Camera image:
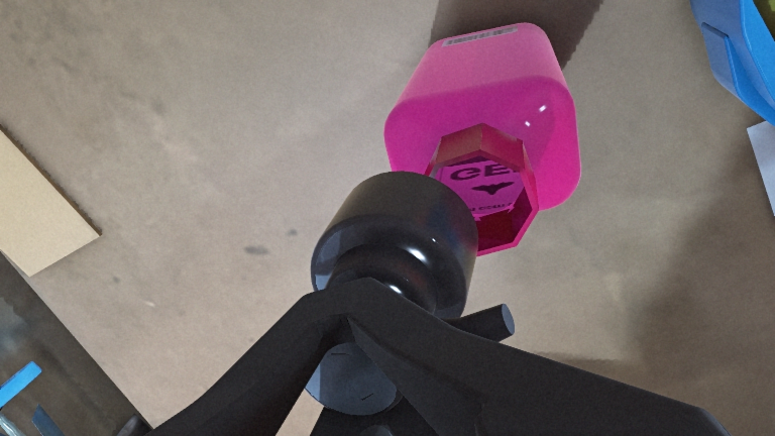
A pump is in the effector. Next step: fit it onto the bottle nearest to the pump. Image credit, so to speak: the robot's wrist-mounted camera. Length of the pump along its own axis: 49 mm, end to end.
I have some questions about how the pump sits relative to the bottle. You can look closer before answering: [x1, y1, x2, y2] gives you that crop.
[220, 36, 620, 436]
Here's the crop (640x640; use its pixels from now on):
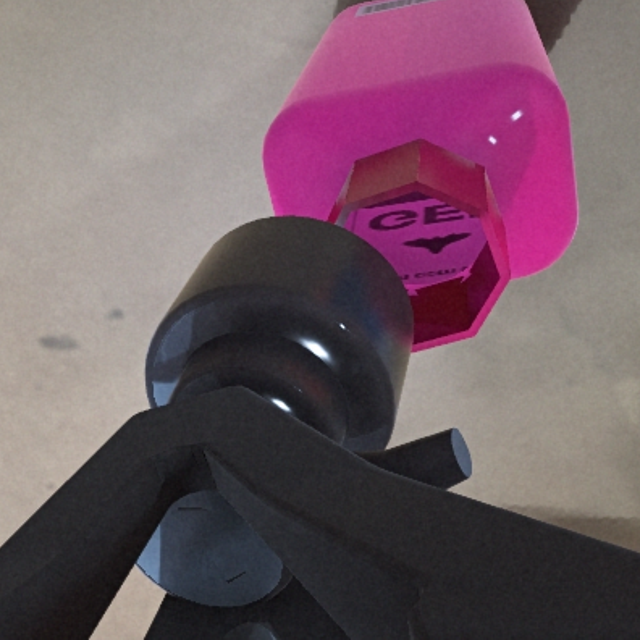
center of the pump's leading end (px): [299, 319]
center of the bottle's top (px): [411, 272]
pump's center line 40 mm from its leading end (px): [225, 491]
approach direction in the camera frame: [0.17, -0.46, 0.87]
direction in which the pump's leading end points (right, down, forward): [0.25, -0.49, 0.84]
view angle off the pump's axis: 34 deg
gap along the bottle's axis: 5.6 mm
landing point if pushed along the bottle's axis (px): [304, 302]

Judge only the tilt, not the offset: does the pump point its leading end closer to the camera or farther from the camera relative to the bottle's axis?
closer

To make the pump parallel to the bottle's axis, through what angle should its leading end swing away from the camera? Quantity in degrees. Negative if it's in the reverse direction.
3

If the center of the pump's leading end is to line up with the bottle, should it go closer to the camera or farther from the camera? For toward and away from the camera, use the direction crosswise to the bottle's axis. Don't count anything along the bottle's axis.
closer

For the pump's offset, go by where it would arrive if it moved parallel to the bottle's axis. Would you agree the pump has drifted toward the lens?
No

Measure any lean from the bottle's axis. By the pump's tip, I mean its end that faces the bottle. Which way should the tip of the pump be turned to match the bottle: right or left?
Left

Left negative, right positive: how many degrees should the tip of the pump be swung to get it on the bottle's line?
-4°
